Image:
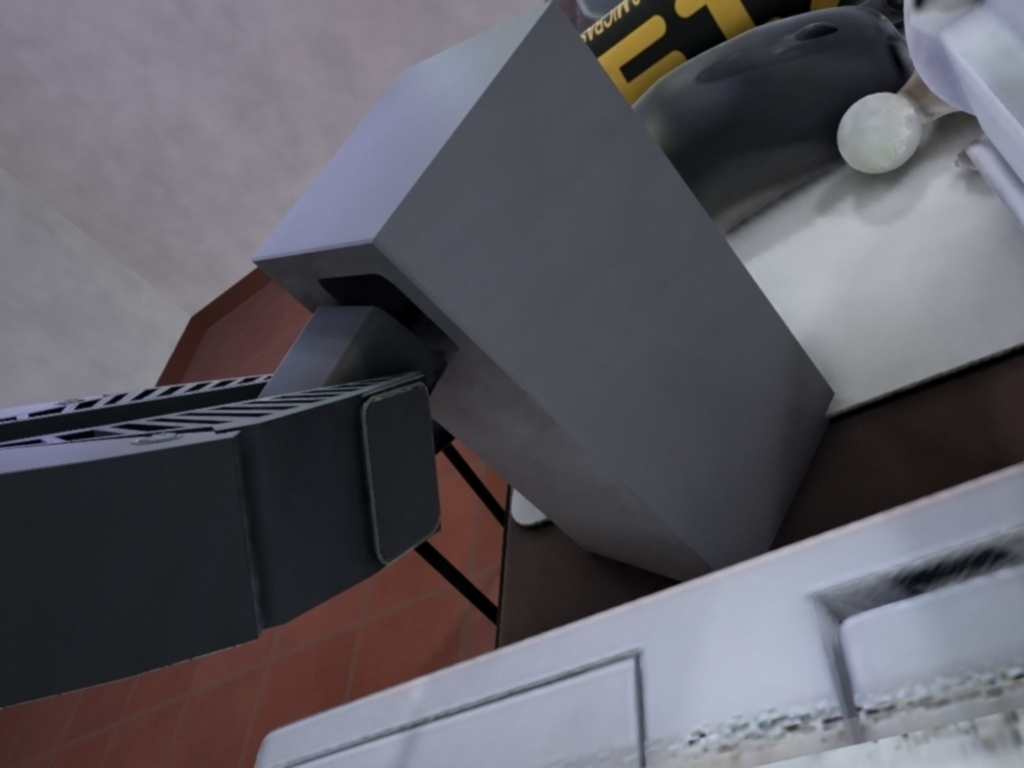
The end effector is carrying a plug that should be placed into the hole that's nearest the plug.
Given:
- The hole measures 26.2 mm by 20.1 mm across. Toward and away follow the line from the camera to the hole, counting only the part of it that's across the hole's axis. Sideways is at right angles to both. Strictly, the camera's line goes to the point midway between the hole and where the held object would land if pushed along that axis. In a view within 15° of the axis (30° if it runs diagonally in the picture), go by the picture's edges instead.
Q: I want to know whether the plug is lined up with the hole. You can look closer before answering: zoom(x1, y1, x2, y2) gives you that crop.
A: zoom(240, 190, 490, 440)
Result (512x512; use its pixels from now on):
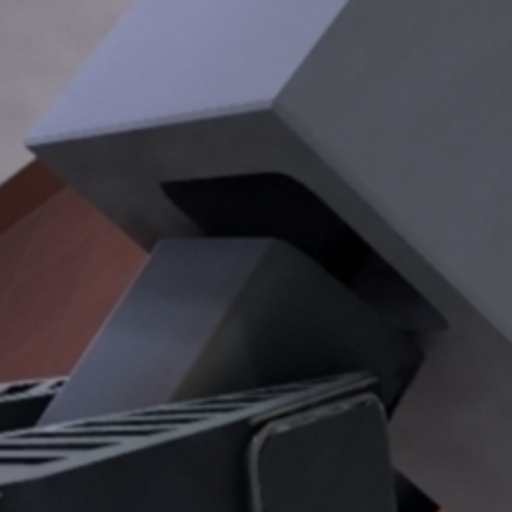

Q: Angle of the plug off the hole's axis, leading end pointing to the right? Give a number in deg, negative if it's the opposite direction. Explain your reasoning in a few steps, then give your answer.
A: Leading end at [289, 298]
10 mm back along its center line: [232, 393]
If it were straight, that would be at [225, 388]
The difference has a component of 7.9 px to the right
At about 11.61 px/mm, that's 7.9 / 11.61 = 0.7 mm
Its rear end leans asin(0.7 / 10) = 4° that way, so its leading end points to the left
So: -4

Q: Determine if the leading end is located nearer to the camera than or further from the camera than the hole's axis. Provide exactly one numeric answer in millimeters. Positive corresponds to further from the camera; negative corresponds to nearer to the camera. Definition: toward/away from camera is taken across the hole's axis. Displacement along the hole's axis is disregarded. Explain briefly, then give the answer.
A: Leading end at [289, 298], hole at [299, 254]
Gap along the axis ≈ 1.7 mm
Pushed straight in, it lands at [300, 283]
Its miss has a component of 23.4 px further from the camera
Scale that way ≈ 3.44 px/mm
Offset = 23.4 / 3.44 = 6.8 mm
So: +6.8

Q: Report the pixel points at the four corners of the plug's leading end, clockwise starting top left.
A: [150, 238], [285, 237], [437, 362], [293, 349]

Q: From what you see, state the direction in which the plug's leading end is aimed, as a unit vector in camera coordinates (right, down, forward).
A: [0.46, -0.84, 0.29]

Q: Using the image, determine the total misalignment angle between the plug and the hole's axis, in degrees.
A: 4 deg
